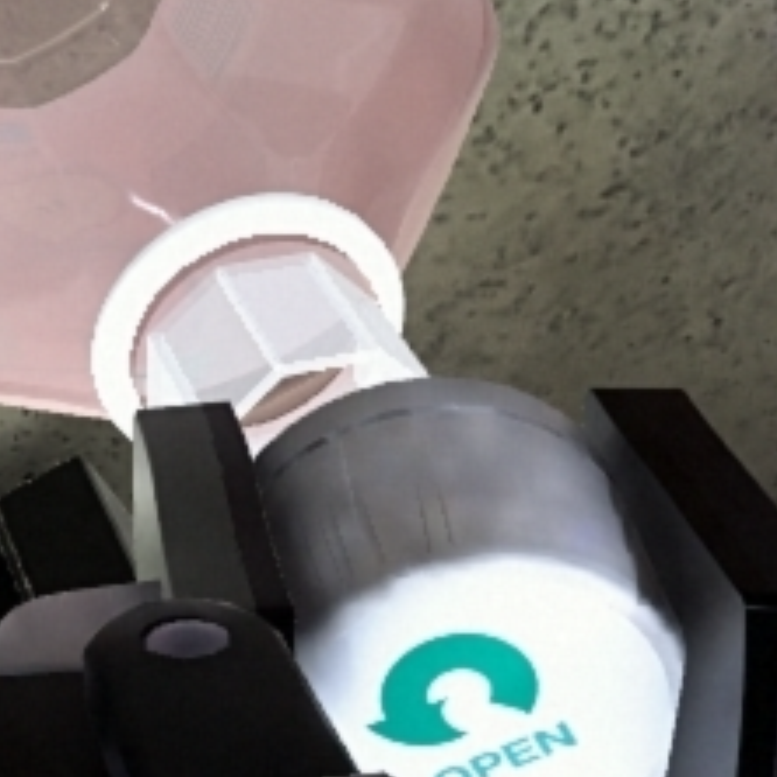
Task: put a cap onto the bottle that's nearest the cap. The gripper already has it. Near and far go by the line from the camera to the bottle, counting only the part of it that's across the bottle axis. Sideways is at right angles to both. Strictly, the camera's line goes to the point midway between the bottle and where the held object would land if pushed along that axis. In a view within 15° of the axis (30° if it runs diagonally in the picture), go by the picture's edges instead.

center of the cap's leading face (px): [418, 545]
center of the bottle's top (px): [322, 459]
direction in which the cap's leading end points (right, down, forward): [0.01, -0.51, 0.86]
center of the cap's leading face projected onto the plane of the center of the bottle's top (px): [282, 338]
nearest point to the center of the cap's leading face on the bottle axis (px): [457, 672]

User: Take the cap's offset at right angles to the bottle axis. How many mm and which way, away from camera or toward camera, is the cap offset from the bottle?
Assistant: 15 mm toward the camera.

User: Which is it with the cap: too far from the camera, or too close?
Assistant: Too close to the camera, 15 mm.

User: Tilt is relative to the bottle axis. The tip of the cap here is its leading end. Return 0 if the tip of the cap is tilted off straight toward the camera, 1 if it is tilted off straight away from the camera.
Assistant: 1

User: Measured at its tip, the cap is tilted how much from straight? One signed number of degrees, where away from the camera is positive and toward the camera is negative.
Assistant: +9°
